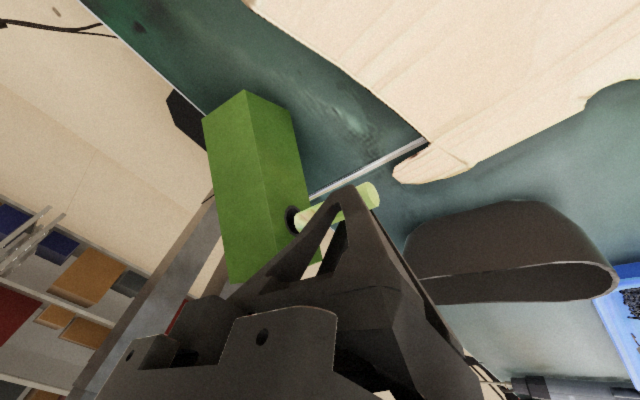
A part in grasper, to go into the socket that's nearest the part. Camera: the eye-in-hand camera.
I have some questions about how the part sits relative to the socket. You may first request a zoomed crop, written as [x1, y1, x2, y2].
[260, 170, 360, 270]
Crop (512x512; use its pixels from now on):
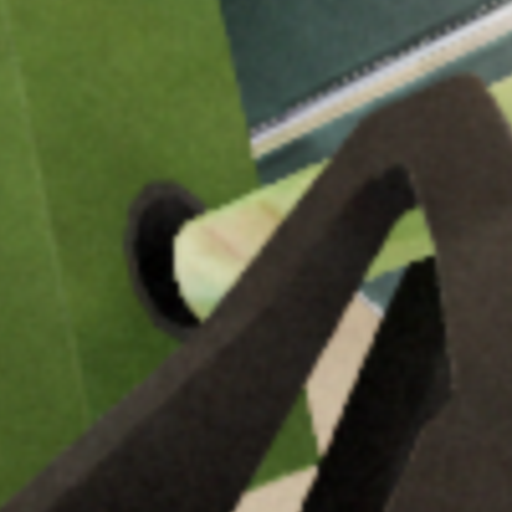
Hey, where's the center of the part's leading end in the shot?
(206, 279)
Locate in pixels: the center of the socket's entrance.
(179, 260)
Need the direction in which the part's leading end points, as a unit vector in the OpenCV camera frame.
[-0.80, 0.37, 0.48]
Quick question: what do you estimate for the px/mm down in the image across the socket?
8.0
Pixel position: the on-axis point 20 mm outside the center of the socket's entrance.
(311, 223)
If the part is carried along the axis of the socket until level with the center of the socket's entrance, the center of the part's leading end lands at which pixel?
(158, 292)
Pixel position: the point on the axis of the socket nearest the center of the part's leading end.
(225, 247)
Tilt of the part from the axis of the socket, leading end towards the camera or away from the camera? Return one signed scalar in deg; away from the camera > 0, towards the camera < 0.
-1
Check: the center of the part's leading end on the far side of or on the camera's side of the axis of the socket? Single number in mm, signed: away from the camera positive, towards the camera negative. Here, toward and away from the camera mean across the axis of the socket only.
-6
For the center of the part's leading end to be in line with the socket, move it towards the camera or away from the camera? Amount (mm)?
away, 6 mm
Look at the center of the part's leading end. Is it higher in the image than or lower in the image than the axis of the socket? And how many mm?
lower, 3 mm
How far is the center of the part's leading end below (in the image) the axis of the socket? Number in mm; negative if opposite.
3
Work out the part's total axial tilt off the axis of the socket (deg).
6 degrees
